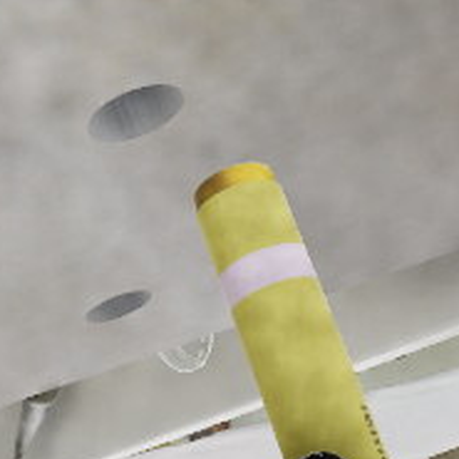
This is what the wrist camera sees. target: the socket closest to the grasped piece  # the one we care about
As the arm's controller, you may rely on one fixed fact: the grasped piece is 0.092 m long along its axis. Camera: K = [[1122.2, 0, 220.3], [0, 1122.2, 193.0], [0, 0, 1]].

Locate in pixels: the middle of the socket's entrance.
(136, 114)

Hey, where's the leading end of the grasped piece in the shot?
(231, 182)

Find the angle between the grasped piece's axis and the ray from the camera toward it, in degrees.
67°

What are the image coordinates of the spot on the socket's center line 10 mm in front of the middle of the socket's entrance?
(174, 210)

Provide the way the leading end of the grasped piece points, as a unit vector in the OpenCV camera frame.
[-0.32, -0.86, 0.39]

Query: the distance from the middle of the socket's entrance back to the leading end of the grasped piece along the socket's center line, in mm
9.5 mm

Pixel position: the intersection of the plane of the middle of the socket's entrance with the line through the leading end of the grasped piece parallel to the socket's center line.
(192, 92)

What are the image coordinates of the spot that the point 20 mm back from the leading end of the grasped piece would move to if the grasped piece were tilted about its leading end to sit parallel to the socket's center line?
(321, 394)

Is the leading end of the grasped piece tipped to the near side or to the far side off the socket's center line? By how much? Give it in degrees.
far side, 2°

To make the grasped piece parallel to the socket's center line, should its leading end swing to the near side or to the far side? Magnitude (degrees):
near side, 2°

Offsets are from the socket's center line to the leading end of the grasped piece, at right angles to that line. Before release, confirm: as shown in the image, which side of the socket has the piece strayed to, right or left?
Right

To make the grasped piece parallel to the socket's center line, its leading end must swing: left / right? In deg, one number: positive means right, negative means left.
-2
